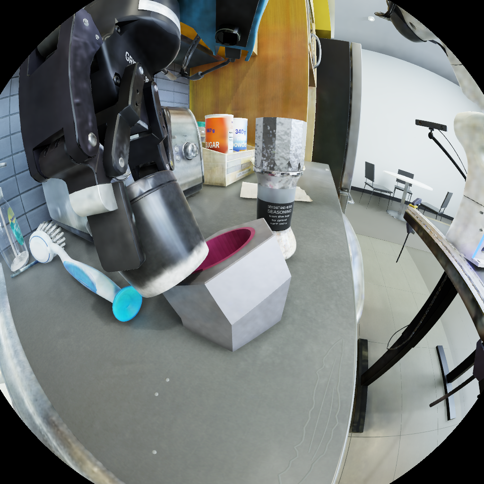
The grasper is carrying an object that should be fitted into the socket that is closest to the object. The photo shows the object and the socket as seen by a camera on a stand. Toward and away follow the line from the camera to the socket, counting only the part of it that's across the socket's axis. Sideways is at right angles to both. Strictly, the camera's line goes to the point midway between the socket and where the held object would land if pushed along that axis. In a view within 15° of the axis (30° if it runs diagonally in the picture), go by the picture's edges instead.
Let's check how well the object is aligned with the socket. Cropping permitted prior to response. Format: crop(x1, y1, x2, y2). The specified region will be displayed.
crop(60, 120, 350, 410)
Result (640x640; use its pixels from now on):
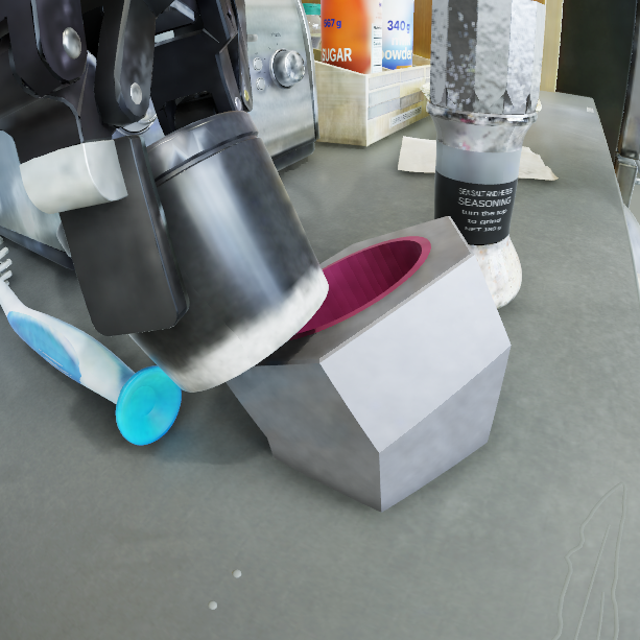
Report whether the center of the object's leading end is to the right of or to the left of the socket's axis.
left
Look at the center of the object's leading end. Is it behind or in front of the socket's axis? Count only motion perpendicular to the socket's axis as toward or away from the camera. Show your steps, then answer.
Leading end at (252, 333), socket at (340, 283)
Gap along the axis ≈ 6.1 mm
Pushed straight in, it lands at (264, 351)
Its miss has a component of 19.4 px toward the viewer
Scale that way ≈ 0.98 px/mm
Offset = 19.4 / 0.98 = 19.8 mm
Answer: in front
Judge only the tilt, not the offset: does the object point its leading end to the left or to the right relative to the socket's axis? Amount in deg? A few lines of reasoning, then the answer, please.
Leading end at (252, 333)
50 mm back along its center line: (154, 175)
If it were straight, that would be at (161, 170)
The difference has a component of 8.6 px to the left
At about 3.77 px/mm, that's 8.6 / 3.77 = 2.3 mm
Its tail end leans asin(2.3 / 50) = 3° that way, so its leading end points to the right
Answer: right, 3°
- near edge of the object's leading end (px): (255, 366)
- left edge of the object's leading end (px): (181, 381)
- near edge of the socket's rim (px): (365, 304)
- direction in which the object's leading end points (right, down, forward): [0.46, 0.83, 0.30]
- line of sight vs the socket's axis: 74°
